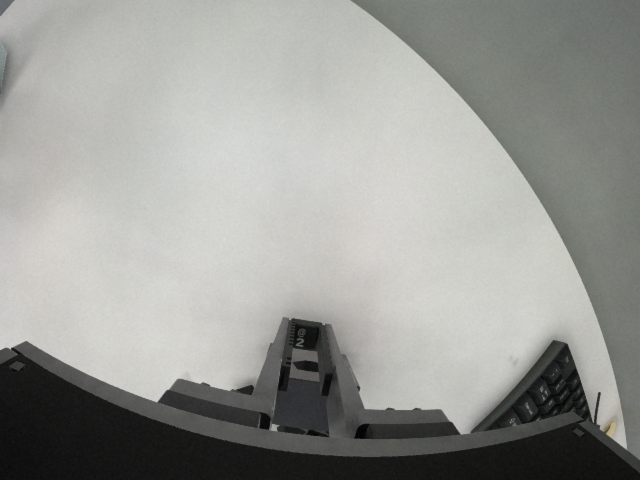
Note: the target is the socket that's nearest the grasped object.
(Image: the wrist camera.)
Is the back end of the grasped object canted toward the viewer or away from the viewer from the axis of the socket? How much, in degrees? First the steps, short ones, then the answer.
Leading end at x=302, y=350
10 mm back along its center line: x=304, y=334
If it were straight, that would be at x=305, y=334
The difference has a component of 0.3 px toward the viewer
At about 0.48 px/mm, that's 0.3 / 0.48 = 0.6 mm
Its back end leans asin(0.6 / 10) = 3° that way, so its leading end points away from the viewer
So: toward, 3 degrees
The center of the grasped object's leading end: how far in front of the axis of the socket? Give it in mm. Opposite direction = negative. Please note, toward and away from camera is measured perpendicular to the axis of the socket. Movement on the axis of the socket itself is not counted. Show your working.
Leading end at x=302, y=350, socket at x=311, y=366
Gap along the axis ≈ 11.9 mm
Pushed straight in, it lands at x=298, y=368
Its miss has a component of 4.6 px toward the viewer
Scale that way ≈ 0.62 px/mm
Offset = 4.6 / 0.62 = 7.4 mm
So: 7.4
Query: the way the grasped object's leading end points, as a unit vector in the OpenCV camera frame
[-0.17, 0.99, 0.02]
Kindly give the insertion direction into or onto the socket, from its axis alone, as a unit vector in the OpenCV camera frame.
[-0.18, 0.98, -0.05]
